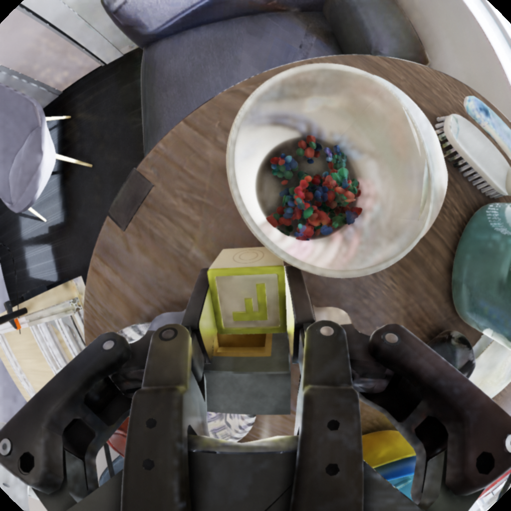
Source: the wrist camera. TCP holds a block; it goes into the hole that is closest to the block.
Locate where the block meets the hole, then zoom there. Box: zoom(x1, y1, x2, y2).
zoom(140, 210, 330, 400)
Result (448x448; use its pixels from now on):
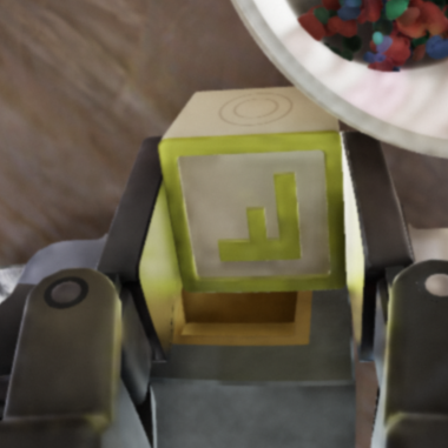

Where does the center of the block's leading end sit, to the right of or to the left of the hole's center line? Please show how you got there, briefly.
Leading end at [269, 247], hole at [226, 294]
Gap along the axis ≈ 11.4 mm
Pushed straight in, it lands at [273, 297]
Its miss has a component of 46.5 px to the right
Scale that way ≈ 4.82 px/mm
Offset = 46.5 / 4.82 = 9.6 mm
Answer: right

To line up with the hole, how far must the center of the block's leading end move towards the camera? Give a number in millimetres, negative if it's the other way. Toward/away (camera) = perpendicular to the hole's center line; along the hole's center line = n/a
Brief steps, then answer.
Leading end at [269, 247], hole at [226, 294]
Gap along the axis ≈ 11.4 mm
Pushed straight in, it lands at [273, 297]
Its miss has a component of 7.5 px nearer to the camera
Scale that way ≈ 2.3 px/mm
Offset = 7.5 / 2.3 = 3.3 mm
Answer: -3.3

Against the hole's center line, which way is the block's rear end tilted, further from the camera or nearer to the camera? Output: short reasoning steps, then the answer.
If it were straight, the block would be seen about 66° from end-on
It's seen about 59° from end-on
Its rear end leans 66 - 59 = 7° nearer to the camera, so its leading end points further from the camera
Answer: nearer

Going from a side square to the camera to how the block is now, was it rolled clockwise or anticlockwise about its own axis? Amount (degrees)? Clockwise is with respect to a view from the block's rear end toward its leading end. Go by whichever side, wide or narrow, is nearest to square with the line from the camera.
6° clockwise

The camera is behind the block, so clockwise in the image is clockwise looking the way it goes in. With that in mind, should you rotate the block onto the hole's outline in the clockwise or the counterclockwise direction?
Rotate it in the clockwise direction.

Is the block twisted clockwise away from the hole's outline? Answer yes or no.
No
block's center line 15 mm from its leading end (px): [263, 179]
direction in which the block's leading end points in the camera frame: [0.07, 0.96, 0.28]
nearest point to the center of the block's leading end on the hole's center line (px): [220, 245]
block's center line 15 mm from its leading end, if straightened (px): [263, 176]
